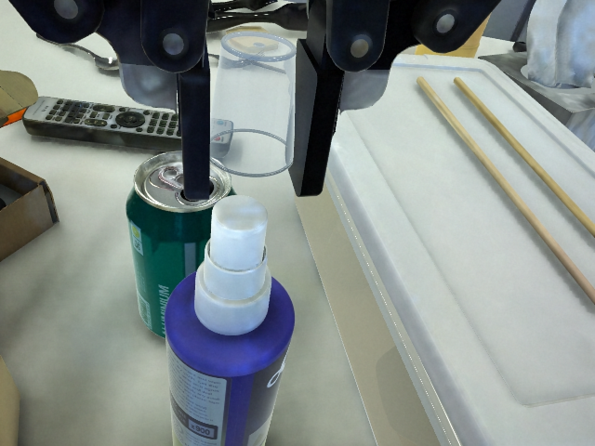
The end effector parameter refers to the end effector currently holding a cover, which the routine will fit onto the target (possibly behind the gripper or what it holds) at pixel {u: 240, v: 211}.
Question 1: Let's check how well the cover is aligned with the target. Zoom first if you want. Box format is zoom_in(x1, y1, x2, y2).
zoom_in(100, 10, 360, 270)
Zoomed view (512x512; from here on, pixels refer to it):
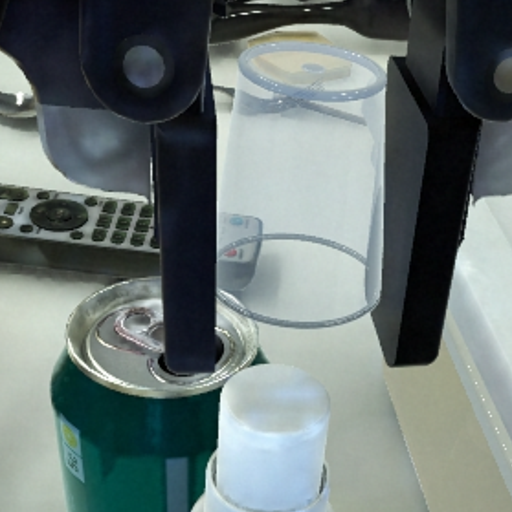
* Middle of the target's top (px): [276, 396]
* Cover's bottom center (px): [295, 280]
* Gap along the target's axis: 20.1 mm
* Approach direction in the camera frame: [-0.15, 0.73, 0.67]
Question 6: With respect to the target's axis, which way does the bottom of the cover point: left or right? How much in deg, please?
0°
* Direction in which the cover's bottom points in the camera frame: [-0.14, 0.77, 0.63]
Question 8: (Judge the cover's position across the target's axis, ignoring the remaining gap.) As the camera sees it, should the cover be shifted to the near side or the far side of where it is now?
the near side
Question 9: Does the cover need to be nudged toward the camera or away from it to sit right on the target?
Toward it
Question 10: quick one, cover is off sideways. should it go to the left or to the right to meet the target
to the left
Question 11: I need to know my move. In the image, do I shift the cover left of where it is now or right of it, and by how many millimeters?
Left of it, 1.2 mm
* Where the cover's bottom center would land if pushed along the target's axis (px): [285, 383]
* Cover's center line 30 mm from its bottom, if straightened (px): [314, 82]
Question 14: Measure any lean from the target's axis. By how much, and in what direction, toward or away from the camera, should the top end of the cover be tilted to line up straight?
3° toward the camera
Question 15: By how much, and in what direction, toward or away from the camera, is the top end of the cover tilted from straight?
3° away from the camera
